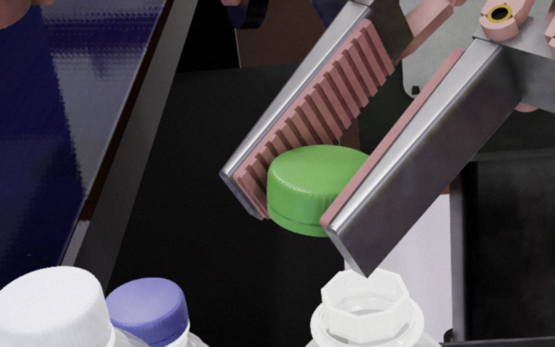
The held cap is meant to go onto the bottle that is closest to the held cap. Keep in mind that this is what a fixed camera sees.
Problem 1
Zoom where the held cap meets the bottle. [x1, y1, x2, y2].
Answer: [220, 107, 460, 347]
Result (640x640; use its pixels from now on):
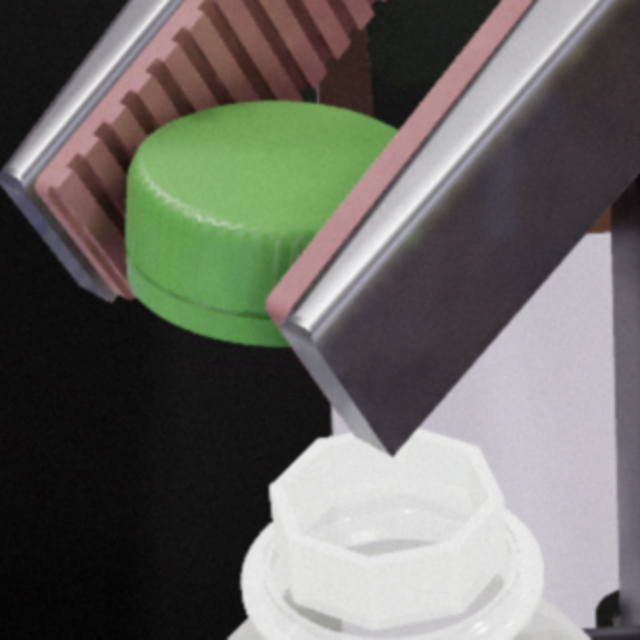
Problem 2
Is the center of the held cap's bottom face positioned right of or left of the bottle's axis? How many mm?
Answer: Left, 8.5 mm
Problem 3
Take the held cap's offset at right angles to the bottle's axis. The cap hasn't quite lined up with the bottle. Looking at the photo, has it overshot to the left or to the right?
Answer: It has overshot to the left.
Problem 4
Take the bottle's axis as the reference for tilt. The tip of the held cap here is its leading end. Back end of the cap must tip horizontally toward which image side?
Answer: Left
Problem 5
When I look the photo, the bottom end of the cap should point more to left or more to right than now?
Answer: right
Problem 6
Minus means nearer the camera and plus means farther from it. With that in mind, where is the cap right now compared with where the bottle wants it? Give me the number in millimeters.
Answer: -2.6 mm
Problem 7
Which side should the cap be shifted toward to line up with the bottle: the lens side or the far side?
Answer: the far side
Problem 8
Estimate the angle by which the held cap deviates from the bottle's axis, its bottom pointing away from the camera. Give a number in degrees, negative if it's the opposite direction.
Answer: -3
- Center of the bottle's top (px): [385, 492]
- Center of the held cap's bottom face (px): [278, 270]
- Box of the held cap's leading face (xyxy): [127, 201, 432, 346]
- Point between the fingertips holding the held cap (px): [204, 293]
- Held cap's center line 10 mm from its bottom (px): [281, 175]
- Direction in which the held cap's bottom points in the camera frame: [-0.01, 0.90, 0.44]
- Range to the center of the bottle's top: 26.2 cm
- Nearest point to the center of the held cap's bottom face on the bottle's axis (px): [365, 248]
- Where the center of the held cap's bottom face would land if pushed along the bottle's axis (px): [303, 514]
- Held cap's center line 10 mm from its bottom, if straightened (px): [270, 179]
